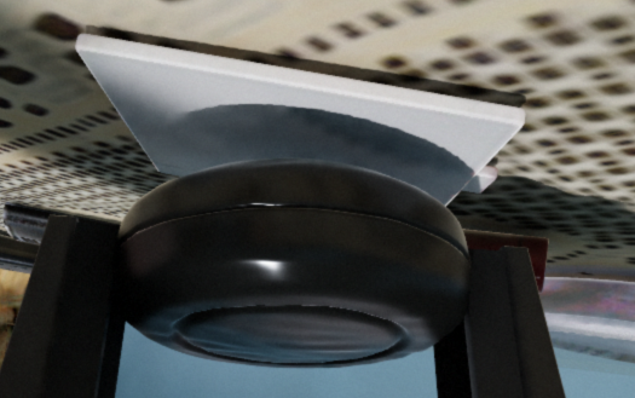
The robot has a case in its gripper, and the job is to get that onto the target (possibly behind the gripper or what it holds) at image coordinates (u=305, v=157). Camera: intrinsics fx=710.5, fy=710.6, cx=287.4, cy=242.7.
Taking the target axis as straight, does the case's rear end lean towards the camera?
yes
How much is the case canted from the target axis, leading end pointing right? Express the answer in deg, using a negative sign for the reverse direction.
-8
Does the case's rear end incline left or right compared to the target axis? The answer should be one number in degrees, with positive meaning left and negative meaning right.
-8
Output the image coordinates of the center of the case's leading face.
(292, 218)
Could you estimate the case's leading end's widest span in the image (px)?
280
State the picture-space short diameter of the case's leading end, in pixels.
116
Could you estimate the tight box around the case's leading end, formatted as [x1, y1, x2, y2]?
[152, 149, 432, 265]
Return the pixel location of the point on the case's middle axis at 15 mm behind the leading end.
(290, 294)
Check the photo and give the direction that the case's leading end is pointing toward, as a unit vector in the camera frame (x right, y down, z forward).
[0.03, -0.93, 0.37]
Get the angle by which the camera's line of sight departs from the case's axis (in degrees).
66
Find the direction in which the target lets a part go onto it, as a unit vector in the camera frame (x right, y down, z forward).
[0.18, -0.97, 0.17]
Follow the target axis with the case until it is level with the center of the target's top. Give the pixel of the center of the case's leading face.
(303, 155)
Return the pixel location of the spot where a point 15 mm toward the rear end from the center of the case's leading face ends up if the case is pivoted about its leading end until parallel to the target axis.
(278, 296)
